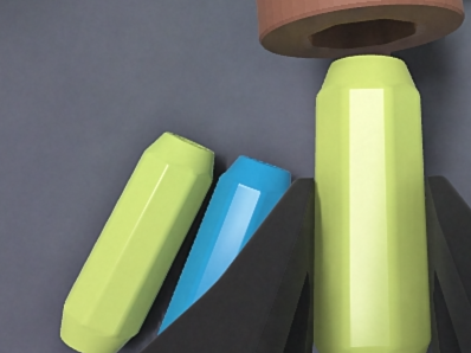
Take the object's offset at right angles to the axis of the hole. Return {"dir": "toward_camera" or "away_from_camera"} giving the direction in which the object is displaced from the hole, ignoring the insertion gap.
{"dir": "away_from_camera"}
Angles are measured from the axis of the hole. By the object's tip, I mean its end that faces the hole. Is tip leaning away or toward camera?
away
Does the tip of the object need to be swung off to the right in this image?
No.
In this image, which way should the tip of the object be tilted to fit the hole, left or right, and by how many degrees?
Left, 6 degrees
